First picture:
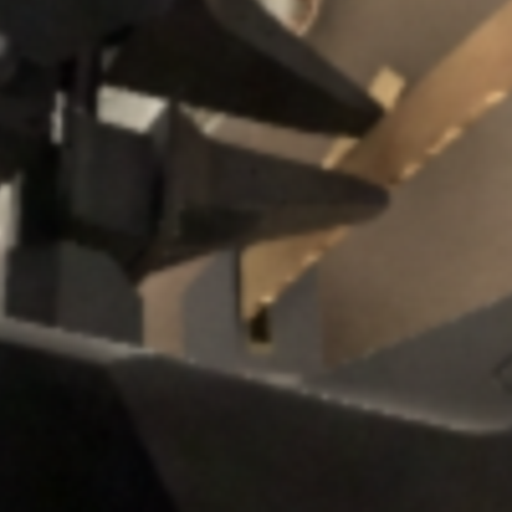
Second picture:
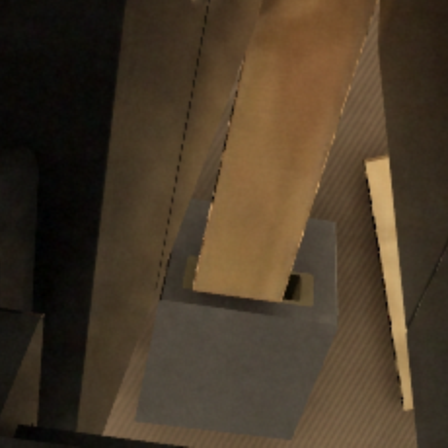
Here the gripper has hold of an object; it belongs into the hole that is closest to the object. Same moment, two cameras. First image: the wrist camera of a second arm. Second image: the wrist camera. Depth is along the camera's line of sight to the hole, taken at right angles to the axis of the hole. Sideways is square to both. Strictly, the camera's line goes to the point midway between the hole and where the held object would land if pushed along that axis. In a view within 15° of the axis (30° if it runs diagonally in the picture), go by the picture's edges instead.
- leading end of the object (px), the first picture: [245, 287]
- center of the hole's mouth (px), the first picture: [258, 303]
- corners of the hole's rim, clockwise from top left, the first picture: [246, 262], [266, 266], [270, 344], [249, 340]
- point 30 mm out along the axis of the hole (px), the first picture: [297, 265]
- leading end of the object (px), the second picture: [237, 291]
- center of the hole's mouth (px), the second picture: [250, 280]
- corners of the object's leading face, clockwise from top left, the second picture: [194, 280], [281, 292], [281, 302], [192, 290]
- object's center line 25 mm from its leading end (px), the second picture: [260, 209]
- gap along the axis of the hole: 3 mm
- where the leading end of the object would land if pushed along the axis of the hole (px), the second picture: [235, 300]
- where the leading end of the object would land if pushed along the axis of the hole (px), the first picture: [241, 290]
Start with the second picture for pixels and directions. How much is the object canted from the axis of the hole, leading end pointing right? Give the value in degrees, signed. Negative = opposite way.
1
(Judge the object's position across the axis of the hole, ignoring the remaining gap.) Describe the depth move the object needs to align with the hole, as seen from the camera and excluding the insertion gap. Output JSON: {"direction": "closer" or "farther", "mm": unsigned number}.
{"direction": "farther", "mm": 6}
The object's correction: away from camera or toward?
Away from the camera.
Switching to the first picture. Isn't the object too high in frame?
Yes
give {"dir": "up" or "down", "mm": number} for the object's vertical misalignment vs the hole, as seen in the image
{"dir": "up", "mm": 6}
